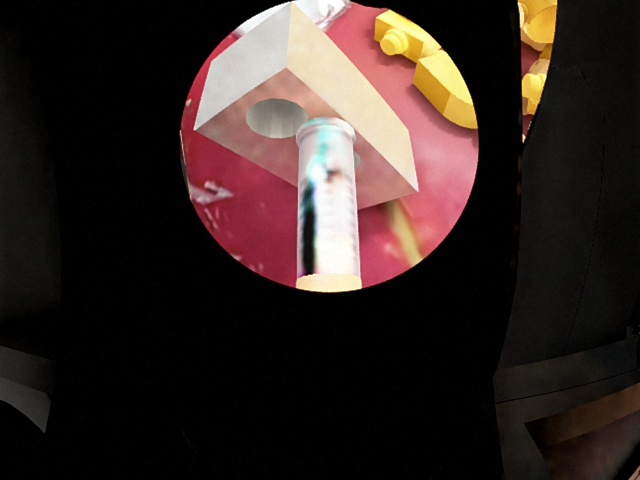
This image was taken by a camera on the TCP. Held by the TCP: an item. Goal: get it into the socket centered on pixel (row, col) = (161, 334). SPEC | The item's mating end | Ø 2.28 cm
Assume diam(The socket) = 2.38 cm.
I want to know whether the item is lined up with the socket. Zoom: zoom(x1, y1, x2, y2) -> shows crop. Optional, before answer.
zoom(130, 10, 470, 350)
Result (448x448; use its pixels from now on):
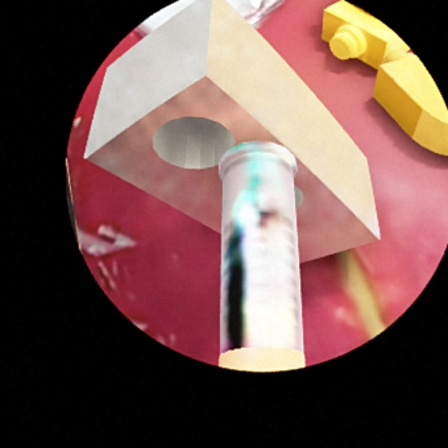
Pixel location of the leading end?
(257, 163)
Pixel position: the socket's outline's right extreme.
(303, 198)
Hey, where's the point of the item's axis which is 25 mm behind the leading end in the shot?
(259, 236)
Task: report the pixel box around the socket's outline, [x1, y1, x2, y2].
[234, 179, 303, 217]
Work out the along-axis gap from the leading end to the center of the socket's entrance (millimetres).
2.3 mm
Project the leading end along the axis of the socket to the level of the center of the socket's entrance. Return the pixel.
(257, 157)
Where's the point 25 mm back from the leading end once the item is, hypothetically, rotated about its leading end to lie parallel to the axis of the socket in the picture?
(259, 236)
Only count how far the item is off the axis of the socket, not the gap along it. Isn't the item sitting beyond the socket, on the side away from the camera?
No
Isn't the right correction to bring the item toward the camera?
No
